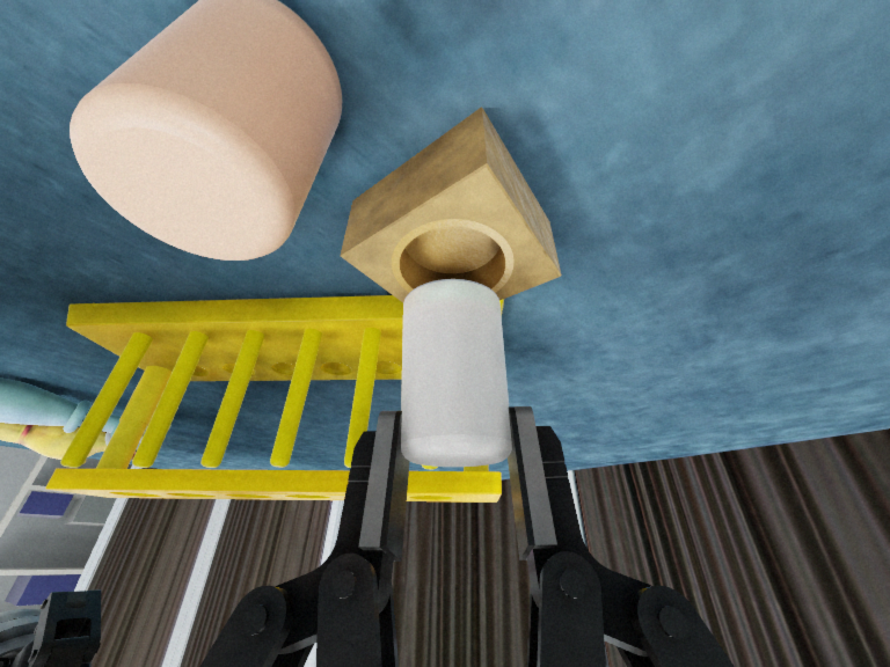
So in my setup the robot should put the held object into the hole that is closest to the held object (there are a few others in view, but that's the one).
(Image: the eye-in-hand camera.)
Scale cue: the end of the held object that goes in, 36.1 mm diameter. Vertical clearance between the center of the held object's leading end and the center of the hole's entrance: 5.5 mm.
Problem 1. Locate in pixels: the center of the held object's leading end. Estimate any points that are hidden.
(451, 306)
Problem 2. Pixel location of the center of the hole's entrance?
(452, 268)
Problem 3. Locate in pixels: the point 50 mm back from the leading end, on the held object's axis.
(453, 444)
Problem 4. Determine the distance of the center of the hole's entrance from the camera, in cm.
12.5 cm
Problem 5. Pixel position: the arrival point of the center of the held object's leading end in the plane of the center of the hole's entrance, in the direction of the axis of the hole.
(451, 295)
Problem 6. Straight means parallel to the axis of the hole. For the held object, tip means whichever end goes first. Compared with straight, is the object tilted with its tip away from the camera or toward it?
It's tilted with its tip toward the camera.
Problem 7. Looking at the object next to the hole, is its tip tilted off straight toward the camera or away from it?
Its tip is tilted off toward the camera.
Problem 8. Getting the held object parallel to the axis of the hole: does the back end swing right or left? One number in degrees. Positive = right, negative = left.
-1
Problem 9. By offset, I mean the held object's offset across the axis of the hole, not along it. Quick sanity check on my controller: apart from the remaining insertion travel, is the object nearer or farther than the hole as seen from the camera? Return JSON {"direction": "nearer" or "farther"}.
{"direction": "farther"}
